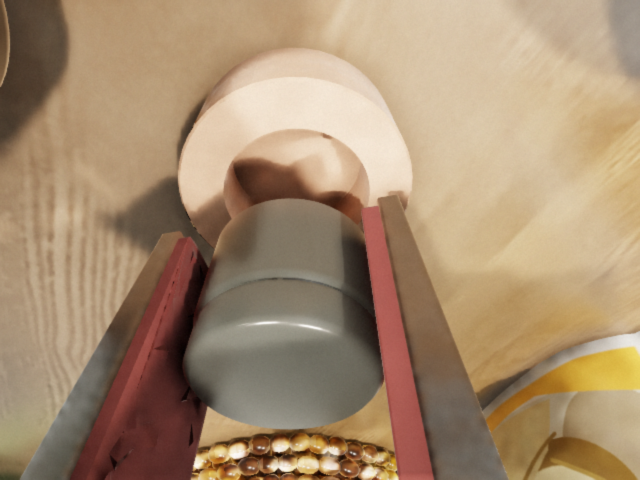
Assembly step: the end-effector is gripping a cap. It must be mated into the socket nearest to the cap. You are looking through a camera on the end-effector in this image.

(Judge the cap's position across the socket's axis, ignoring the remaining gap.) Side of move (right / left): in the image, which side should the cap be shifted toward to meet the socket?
Right

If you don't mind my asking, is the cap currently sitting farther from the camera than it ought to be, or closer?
farther

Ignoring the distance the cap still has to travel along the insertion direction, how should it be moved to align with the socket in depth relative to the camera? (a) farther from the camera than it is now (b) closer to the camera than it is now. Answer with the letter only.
b

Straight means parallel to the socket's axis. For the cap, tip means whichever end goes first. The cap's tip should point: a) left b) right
a
